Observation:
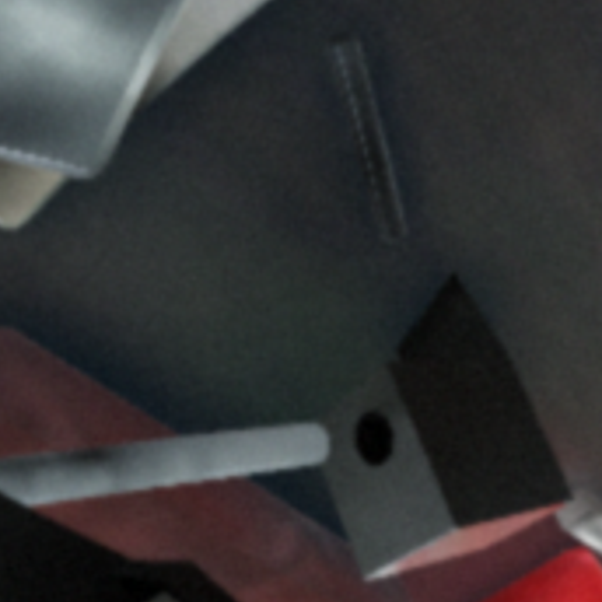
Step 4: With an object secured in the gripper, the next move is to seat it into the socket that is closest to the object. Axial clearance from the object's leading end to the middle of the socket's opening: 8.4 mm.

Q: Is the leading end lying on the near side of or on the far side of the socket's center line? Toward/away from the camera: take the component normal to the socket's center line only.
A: far side
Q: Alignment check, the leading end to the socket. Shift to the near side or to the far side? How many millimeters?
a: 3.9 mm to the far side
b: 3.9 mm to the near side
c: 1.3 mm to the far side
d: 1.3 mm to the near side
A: b
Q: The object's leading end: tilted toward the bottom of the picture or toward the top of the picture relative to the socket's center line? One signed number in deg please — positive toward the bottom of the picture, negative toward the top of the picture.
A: 0
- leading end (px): [318, 443]
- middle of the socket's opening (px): [373, 438]
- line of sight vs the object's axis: 50°
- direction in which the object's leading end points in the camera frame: [0.81, -0.13, 0.58]
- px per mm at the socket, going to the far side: 4.3
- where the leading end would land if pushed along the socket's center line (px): [357, 438]
